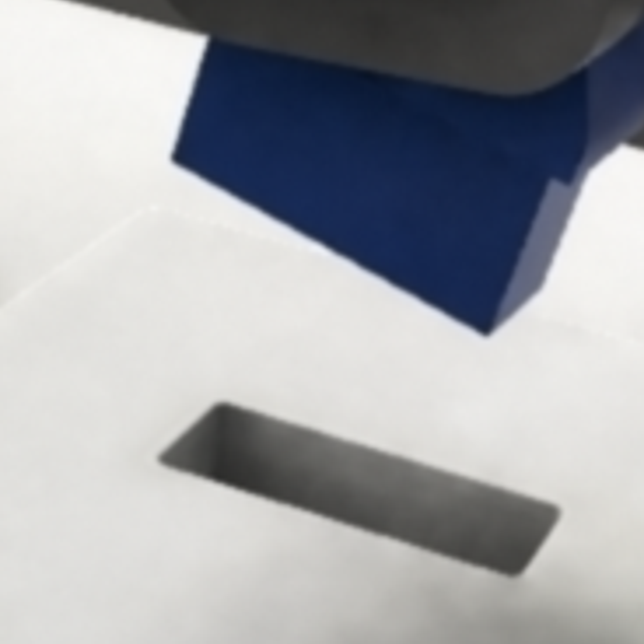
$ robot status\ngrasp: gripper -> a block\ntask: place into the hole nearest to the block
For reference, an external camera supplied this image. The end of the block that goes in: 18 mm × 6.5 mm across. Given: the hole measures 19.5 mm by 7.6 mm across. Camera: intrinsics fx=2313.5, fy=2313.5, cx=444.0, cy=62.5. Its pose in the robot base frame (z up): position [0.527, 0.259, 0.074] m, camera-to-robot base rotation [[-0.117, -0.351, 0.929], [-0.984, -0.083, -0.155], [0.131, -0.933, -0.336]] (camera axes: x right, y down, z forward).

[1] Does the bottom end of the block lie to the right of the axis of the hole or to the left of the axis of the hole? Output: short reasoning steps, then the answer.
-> Leading end at (355, 224), hole at (361, 483)
Gap along the axis ≈ 13.9 mm
Pushed straight in, it lands at (323, 475)
Its miss has a component of 38.9 px left
Scale that way ≈ 19.82 px/mm
Offset = 38.9 / 19.82 = 2.0 mm
Answer: Left
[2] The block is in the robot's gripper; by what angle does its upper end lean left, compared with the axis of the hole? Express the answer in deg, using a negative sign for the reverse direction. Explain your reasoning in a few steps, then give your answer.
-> Leading end at (355, 224)
10 mm back along its center line: (418, 47)
If it were straight, that would be at (381, 31)
The difference has a component of 39.5 px right
At about 21.34 px/mm, that's 39.5 / 21.34 = 1.9 mm
Its upper end leans asin(1.9 / 10) = 11° that way, so its leading end points left
Answer: -11
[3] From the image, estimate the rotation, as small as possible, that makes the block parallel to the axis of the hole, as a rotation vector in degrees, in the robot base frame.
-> [-10, 7, 0]
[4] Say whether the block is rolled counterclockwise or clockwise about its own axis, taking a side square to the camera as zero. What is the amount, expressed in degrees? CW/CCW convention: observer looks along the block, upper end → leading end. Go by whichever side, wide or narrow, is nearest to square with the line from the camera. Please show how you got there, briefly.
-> Across its leading end, its midline runs from (203, 140) to (515, 312)
Square to the camera, that would run from (180, 162) to (530, 286)
So it's rolled about 19° clockwise
Answer: Clockwise, 19°
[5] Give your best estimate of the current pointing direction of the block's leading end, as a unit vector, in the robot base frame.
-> [0.12, 0.17, -0.98]
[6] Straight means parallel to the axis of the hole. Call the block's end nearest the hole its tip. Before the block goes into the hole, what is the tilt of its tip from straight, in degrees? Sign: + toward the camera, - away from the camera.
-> -5°
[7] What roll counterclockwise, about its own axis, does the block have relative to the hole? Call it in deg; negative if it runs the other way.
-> -4
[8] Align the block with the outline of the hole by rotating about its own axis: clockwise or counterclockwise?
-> Counterclockwise
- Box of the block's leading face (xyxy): [168, 122, 542, 337]
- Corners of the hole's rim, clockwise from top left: (154, 460), (220, 399), (567, 506), (518, 577)
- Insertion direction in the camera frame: [-0.13, 0.93, 0.34]
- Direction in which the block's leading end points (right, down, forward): [-0.31, 0.86, 0.41]
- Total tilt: 12°
